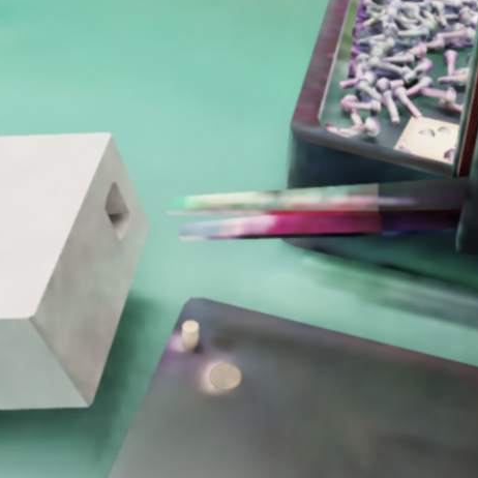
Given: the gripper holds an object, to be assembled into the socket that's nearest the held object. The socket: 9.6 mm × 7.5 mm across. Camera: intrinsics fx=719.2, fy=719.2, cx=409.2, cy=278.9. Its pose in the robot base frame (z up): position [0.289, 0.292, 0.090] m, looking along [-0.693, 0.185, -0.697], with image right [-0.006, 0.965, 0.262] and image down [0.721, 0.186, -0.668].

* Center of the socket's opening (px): (117, 211)
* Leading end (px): (174, 219)
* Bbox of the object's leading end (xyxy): [165, 197, 182, 241]
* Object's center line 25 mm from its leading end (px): (311, 212)
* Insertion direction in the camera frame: [-1.00, 0.03, 0.01]
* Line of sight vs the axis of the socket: 67°
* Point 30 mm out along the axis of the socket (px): (277, 205)
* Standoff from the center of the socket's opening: 12.1 mm
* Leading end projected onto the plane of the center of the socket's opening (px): (107, 221)
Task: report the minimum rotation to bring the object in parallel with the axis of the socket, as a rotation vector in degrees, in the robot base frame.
[-1, 0, 0]
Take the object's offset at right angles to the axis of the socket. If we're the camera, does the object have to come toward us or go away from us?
away from us
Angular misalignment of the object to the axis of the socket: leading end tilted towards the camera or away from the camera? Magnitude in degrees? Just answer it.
Away, 1°
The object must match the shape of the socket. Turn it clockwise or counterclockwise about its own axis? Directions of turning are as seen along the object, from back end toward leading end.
Clockwise
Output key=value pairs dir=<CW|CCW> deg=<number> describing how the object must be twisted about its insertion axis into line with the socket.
dir=CW deg=5
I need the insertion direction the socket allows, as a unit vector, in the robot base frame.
[0.02, -0.96, -0.29]
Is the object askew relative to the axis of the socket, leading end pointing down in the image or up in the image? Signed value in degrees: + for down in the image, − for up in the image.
1
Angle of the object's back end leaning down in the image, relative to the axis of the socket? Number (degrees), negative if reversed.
-1
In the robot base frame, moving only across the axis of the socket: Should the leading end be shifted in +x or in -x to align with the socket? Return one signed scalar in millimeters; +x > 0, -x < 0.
-5.0
